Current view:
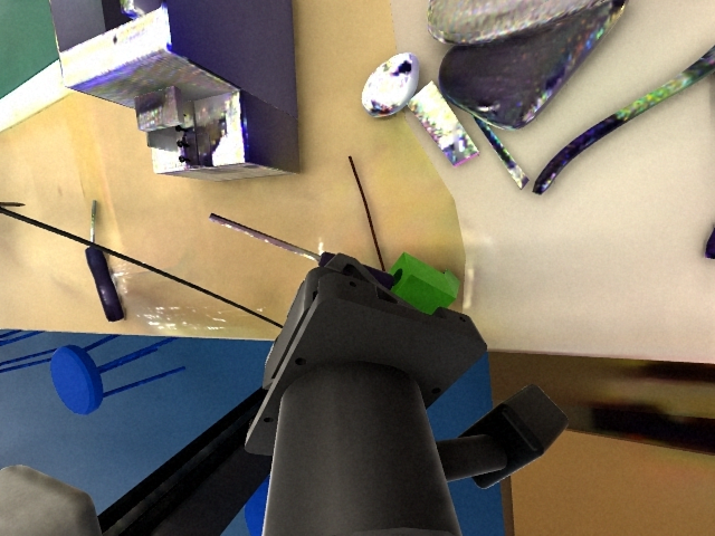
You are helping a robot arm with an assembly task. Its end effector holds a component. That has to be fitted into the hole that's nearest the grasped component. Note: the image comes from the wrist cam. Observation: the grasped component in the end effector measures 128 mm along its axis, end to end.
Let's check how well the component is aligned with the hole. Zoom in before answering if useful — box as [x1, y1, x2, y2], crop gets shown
[310, 220, 430, 340]
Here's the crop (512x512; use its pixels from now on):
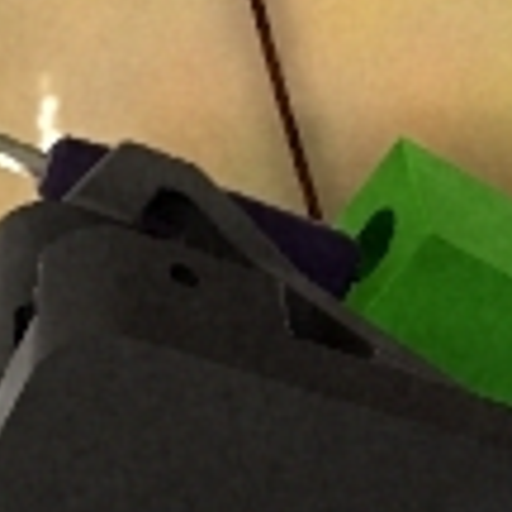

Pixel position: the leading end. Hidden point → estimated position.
[349, 272]

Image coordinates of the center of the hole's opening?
[371, 244]

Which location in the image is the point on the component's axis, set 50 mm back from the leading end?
[80, 175]

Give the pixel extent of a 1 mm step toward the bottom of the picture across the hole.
5.8

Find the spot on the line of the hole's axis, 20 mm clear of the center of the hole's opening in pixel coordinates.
[274, 192]

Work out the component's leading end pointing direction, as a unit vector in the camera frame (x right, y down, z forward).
[0.91, 0.33, 0.27]

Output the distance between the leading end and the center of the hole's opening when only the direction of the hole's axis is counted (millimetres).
2 mm

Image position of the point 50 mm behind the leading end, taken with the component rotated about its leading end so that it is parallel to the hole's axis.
[95, 139]

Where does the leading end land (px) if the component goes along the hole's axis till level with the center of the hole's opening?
[357, 276]

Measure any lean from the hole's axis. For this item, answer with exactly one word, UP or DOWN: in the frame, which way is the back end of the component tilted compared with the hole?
DOWN

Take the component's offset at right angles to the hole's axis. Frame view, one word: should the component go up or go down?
up

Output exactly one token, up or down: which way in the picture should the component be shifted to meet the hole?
up

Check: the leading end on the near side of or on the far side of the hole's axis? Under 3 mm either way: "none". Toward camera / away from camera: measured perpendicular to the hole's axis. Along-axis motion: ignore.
none
